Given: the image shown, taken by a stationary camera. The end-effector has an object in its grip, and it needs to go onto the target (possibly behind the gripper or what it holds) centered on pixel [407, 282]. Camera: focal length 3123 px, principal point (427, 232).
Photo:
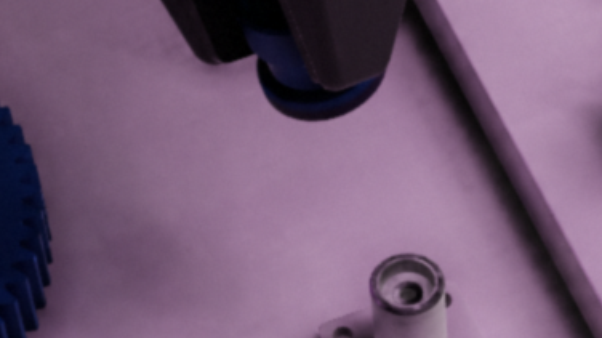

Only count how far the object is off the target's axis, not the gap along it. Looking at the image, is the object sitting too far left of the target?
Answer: Yes

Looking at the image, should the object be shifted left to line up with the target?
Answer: No

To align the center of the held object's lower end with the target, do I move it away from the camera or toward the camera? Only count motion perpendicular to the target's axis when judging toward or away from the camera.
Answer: toward

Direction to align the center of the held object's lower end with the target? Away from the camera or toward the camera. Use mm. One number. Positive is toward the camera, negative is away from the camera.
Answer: 8

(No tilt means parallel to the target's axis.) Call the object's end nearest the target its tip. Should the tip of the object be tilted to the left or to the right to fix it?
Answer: The tip should be tilted to the left.

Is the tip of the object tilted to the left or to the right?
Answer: The tip is tilted to the right.

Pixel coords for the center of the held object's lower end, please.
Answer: (325, 72)

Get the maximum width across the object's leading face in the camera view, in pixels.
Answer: 130 px

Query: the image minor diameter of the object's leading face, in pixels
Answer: 98 px

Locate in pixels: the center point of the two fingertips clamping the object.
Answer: (296, 69)

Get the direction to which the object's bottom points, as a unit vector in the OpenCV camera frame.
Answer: [0.22, 0.57, 0.79]

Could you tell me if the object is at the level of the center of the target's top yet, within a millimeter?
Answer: no

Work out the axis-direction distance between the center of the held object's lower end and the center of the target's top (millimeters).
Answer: 28 mm

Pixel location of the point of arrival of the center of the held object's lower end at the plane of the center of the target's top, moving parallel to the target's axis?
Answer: (340, 228)
